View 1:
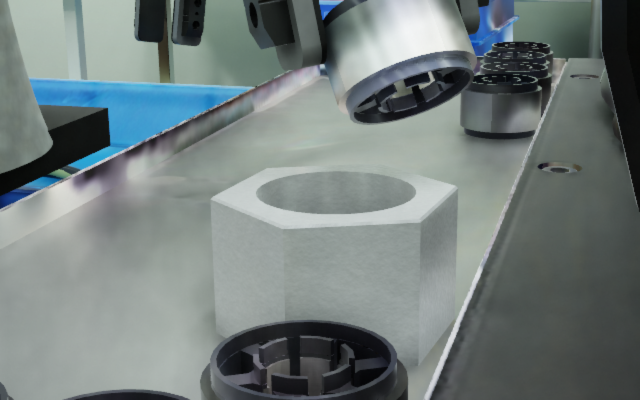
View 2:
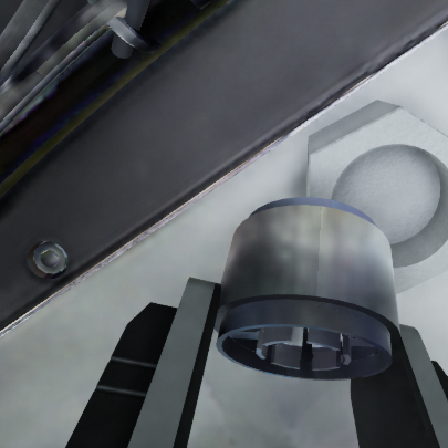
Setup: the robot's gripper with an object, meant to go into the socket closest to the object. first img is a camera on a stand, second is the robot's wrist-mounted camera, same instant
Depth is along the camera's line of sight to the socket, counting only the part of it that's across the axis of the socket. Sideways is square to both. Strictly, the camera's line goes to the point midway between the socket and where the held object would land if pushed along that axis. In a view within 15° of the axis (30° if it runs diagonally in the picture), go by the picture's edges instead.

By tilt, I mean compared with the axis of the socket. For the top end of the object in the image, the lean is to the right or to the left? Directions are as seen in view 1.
left

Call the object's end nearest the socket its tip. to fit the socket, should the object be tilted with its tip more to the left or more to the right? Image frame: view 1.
left

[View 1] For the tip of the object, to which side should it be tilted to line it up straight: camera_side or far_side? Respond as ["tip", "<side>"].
["tip", "far_side"]

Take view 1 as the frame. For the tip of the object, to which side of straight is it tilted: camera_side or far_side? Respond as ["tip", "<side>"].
["tip", "camera_side"]

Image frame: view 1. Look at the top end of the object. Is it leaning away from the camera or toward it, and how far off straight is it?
Away from the camera, 29 degrees

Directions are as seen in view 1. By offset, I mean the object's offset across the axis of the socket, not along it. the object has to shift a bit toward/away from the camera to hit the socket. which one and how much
toward, 16 mm

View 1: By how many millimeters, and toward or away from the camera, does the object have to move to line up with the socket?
16 mm toward the camera.

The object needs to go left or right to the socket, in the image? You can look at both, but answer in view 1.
Left

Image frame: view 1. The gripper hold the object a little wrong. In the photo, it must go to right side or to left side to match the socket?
Left side

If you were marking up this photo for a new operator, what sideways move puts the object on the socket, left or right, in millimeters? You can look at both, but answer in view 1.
Left, 18 mm
